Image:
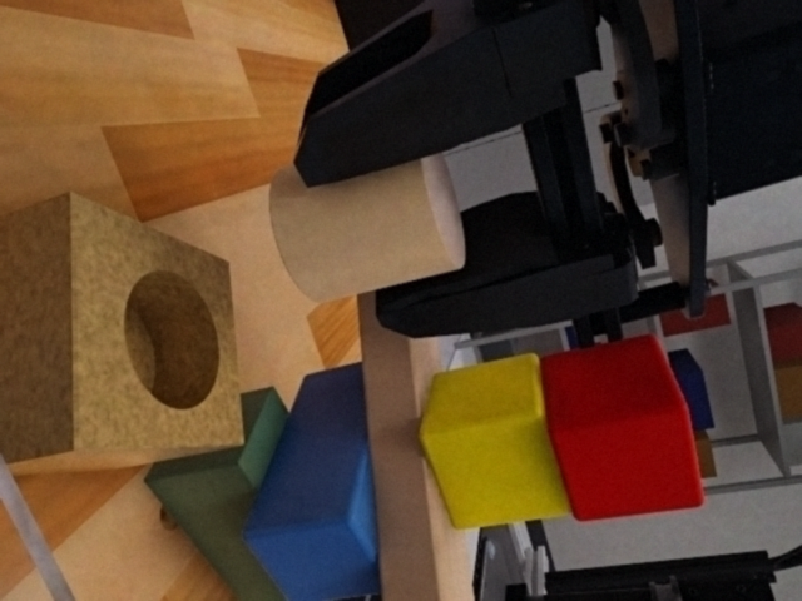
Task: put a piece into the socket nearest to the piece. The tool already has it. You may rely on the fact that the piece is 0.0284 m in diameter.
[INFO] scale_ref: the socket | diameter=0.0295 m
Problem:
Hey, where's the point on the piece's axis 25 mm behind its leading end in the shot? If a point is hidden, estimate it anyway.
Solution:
(420, 202)
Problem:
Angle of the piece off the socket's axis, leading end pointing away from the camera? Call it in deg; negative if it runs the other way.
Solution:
0
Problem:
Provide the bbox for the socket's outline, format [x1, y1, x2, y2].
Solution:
[124, 270, 218, 409]
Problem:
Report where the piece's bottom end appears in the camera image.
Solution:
(305, 235)
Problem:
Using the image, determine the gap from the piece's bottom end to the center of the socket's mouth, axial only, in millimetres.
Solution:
31.2 mm
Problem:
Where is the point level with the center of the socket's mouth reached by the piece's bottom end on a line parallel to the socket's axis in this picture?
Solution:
(177, 271)
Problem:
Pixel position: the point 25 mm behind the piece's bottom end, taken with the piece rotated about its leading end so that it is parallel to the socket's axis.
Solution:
(420, 202)
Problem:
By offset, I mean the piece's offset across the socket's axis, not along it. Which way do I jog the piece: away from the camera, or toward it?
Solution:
toward
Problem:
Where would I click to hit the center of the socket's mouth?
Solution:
(176, 339)
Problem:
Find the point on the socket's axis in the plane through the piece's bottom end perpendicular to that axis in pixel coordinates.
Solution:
(309, 305)
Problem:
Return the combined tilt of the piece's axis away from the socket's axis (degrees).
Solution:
0 degrees
